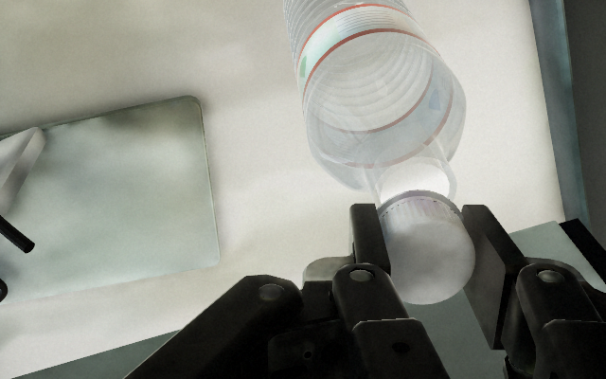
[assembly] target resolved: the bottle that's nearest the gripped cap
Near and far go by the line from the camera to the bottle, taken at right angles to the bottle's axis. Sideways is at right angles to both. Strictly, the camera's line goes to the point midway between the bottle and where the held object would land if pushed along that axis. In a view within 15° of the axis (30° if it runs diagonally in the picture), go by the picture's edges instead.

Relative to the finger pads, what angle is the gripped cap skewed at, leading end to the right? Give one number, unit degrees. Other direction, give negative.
0

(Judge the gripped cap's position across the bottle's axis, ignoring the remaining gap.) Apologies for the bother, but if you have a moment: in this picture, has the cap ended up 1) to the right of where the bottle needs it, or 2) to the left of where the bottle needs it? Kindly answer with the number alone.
2

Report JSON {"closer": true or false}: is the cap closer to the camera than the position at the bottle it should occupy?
{"closer": true}

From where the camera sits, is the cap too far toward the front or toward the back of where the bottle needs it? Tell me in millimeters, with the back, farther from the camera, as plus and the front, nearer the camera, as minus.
-6 mm

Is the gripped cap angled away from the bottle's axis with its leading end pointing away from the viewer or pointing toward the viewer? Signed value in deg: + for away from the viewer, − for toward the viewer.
14

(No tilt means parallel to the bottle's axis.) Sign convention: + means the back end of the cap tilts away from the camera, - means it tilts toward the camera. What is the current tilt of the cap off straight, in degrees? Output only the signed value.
-14
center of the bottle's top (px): (414, 192)
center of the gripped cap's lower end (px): (415, 234)
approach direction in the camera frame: [-0.09, -0.57, 0.81]
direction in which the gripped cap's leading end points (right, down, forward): [0.00, -0.38, 0.92]

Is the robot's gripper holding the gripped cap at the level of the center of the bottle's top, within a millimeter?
no
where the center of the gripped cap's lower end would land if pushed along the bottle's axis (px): (395, 183)
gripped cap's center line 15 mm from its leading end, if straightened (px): (429, 271)
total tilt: 14°
